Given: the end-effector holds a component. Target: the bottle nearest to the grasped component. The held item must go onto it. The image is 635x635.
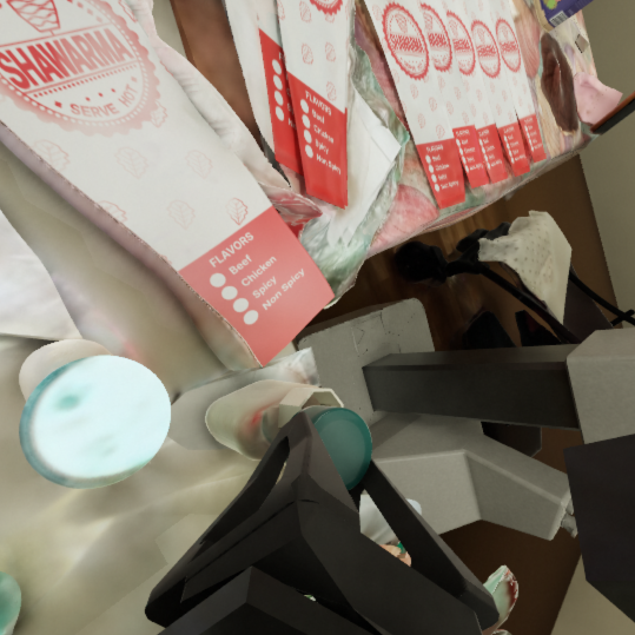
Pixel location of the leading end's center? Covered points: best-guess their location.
(315, 443)
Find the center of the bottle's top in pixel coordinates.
(321, 417)
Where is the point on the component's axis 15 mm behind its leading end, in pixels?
(332, 448)
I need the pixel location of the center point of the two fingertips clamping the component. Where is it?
(325, 441)
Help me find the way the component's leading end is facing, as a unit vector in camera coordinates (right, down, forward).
[-0.52, 0.14, 0.84]
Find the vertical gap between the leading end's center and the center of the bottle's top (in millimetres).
4.9
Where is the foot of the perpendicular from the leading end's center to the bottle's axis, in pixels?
(328, 418)
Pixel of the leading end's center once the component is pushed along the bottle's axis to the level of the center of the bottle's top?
(309, 442)
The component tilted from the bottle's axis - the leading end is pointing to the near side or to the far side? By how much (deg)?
8 degrees to the far side
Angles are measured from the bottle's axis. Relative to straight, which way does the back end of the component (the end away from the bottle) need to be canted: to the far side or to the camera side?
Far side
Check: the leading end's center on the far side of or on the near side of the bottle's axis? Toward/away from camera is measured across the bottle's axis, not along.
near side
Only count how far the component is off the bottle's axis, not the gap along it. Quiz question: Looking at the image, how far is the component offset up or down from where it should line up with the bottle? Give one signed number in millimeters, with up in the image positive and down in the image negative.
-12.6 mm
